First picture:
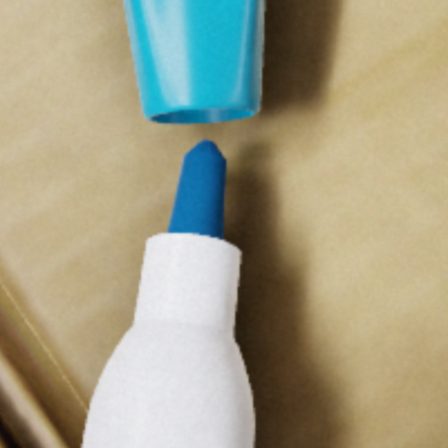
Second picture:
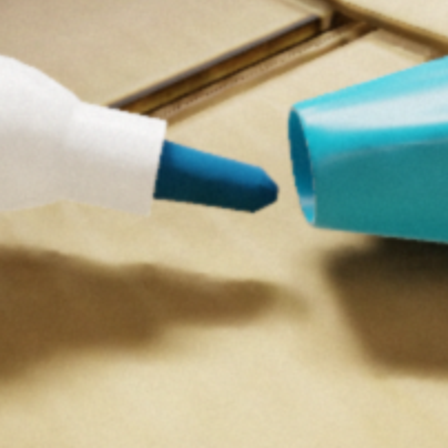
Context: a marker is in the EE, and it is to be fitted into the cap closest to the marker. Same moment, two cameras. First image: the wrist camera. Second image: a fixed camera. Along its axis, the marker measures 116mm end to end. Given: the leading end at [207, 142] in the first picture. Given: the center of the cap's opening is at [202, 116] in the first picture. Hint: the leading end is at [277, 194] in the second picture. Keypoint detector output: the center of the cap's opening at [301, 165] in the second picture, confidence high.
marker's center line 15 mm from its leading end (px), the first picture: [190, 275]

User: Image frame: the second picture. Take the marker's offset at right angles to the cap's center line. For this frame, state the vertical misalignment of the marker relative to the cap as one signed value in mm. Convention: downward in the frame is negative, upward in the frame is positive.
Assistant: -2.6 mm

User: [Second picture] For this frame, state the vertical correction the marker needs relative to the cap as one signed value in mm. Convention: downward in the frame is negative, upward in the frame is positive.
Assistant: +2.6 mm
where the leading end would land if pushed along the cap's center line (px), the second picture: [303, 191]
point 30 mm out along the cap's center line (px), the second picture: [5, 195]
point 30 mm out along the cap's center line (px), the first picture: [220, 398]

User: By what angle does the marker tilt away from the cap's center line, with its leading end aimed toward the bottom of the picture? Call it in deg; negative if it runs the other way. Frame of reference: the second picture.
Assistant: 18

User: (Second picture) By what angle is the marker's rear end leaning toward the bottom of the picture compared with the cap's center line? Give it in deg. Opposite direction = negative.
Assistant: -18

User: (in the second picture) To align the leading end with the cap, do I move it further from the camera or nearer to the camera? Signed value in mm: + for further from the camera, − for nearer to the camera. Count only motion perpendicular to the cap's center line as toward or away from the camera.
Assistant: -1.4

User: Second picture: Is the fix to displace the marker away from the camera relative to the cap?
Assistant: No
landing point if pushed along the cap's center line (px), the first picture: [205, 119]
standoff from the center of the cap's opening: 2.5 mm
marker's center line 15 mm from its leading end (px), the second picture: [129, 162]

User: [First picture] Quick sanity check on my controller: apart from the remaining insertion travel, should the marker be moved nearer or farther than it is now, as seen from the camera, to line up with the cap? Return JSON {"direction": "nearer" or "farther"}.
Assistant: {"direction": "nearer"}

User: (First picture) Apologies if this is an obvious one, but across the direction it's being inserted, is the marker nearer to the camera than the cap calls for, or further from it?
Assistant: further
